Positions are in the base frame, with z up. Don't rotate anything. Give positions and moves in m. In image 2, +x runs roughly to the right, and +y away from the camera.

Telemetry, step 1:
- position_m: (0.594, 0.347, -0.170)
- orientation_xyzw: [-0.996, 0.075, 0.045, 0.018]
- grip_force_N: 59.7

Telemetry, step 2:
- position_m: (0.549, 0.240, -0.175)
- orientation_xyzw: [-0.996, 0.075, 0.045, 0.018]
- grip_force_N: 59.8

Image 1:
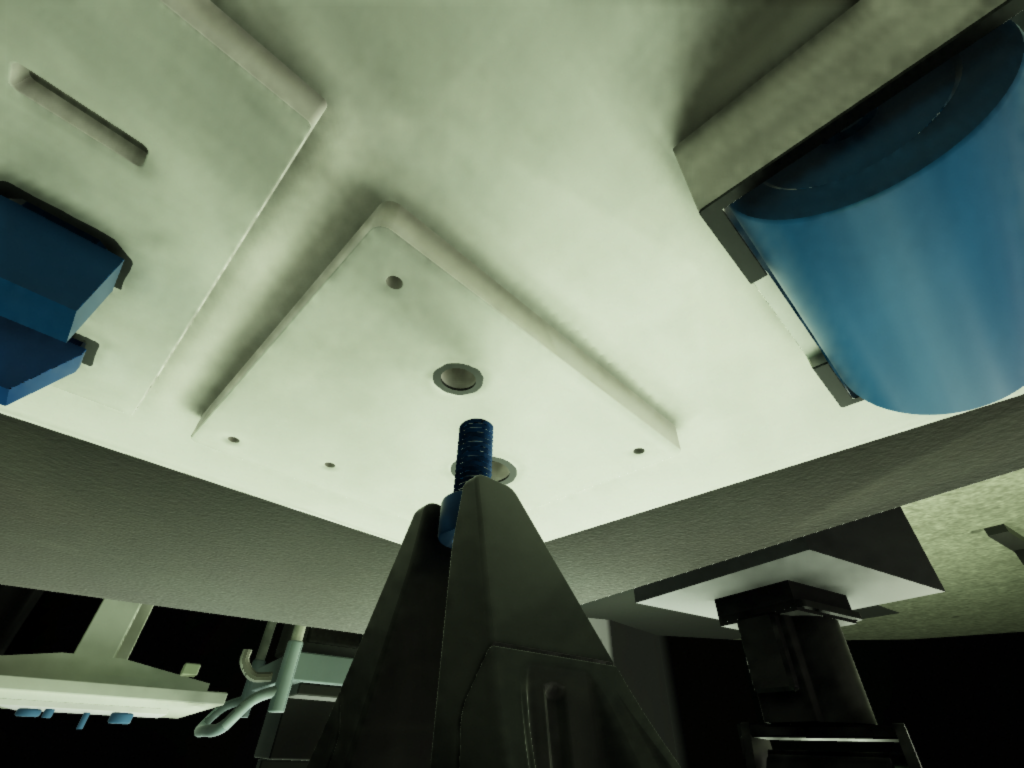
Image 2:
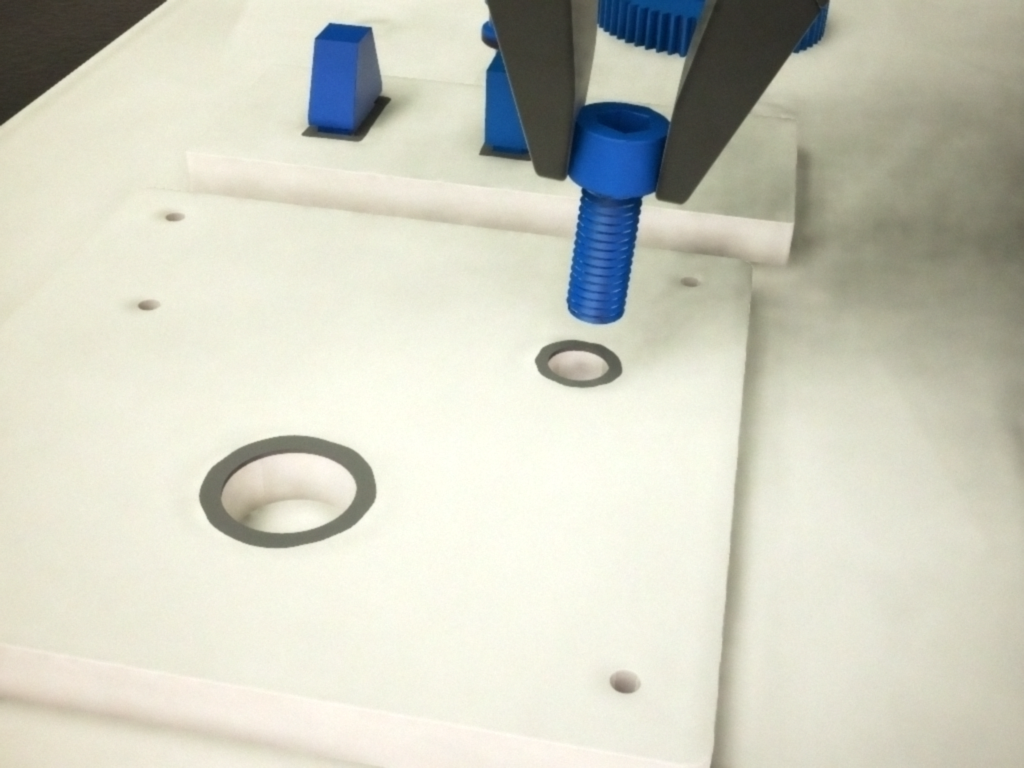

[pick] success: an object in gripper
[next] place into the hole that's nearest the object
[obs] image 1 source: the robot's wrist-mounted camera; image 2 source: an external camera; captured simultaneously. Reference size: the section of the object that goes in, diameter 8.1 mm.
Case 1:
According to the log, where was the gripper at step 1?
(0.594, 0.347, -0.170)
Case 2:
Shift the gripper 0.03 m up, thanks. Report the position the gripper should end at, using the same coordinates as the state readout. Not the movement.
(0.549, 0.240, -0.145)
